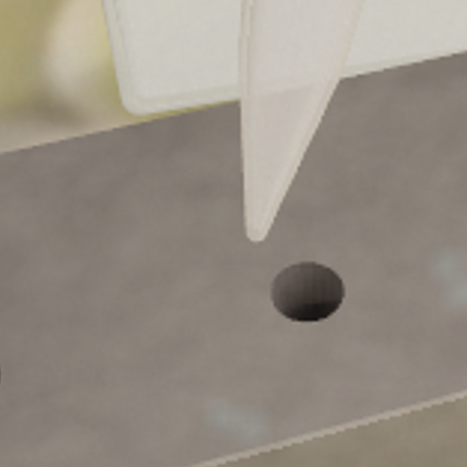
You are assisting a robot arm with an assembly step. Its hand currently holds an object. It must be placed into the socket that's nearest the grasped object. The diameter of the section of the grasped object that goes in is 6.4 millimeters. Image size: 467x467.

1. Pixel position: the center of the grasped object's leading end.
(256, 232)

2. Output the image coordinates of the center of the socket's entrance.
(307, 291)

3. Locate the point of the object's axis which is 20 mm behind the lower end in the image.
(273, 144)

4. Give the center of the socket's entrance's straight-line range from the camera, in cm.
15.4 cm

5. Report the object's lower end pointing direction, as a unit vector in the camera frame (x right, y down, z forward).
[-0.18, 0.39, 0.90]

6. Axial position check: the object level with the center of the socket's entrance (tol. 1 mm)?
Yes

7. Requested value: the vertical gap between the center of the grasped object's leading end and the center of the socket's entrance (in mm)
0.3

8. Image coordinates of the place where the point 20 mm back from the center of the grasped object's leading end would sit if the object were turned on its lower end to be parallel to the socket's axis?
(247, 93)

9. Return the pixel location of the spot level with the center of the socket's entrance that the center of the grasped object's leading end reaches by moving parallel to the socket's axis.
(256, 234)

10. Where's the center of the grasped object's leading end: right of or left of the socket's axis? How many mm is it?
4.7 mm left

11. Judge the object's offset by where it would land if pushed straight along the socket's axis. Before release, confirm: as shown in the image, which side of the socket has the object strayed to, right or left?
Left

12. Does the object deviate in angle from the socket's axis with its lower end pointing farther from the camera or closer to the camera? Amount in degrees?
16° farther

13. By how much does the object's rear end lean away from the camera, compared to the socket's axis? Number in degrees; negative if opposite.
-16

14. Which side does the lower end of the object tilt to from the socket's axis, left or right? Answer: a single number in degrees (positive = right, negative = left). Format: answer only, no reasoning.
-6

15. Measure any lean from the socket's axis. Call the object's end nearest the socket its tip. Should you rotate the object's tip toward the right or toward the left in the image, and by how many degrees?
Toward the right, 6°

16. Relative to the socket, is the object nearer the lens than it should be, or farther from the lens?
Farther

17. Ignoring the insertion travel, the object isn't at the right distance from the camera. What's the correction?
Bring it closer to the camera.

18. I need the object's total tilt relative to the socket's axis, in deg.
17
